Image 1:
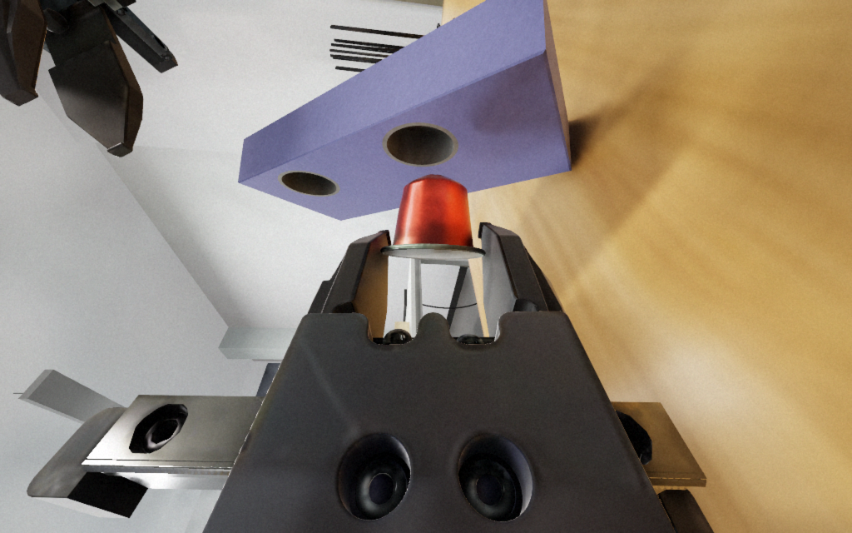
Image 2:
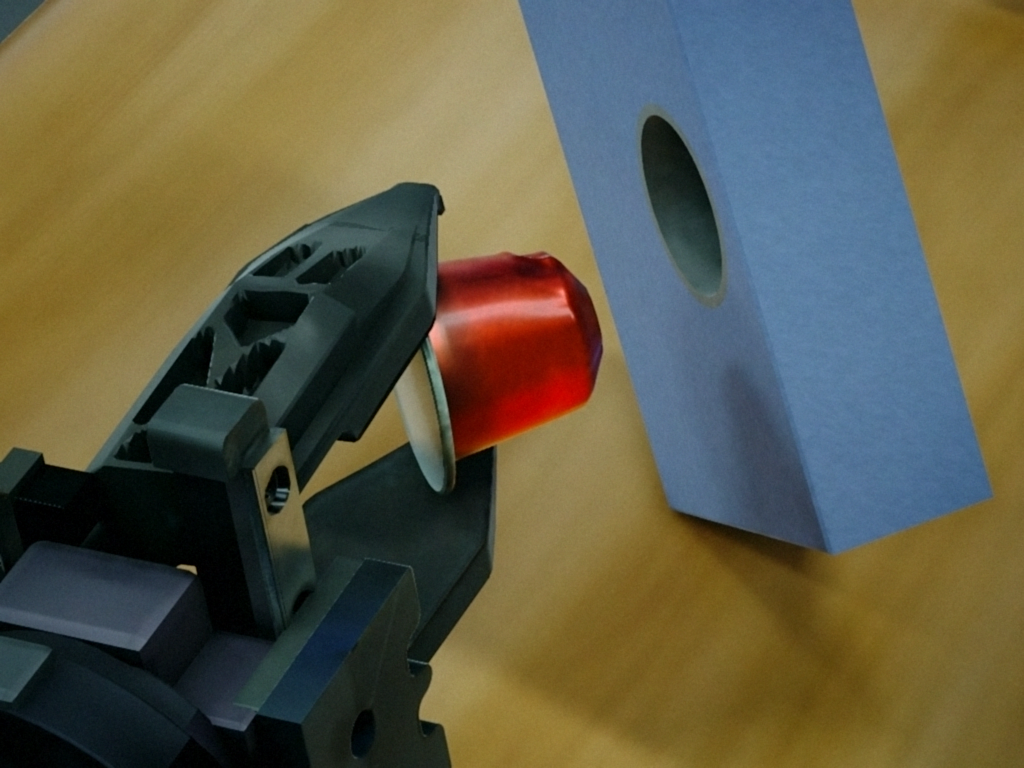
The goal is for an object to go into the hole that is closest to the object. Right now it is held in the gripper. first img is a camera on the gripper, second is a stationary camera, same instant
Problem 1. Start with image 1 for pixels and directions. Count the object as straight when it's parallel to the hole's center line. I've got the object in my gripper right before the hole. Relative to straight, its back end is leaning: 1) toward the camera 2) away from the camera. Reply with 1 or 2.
2
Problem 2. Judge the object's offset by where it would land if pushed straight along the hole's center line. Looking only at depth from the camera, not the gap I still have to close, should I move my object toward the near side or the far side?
Toward the far side.
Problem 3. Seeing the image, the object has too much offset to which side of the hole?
The right
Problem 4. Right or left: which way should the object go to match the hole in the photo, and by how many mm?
Left, 5.8 mm
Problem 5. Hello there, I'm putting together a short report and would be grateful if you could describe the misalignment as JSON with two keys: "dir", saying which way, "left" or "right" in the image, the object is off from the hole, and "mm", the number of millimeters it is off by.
{"dir": "right", "mm": 5.8}
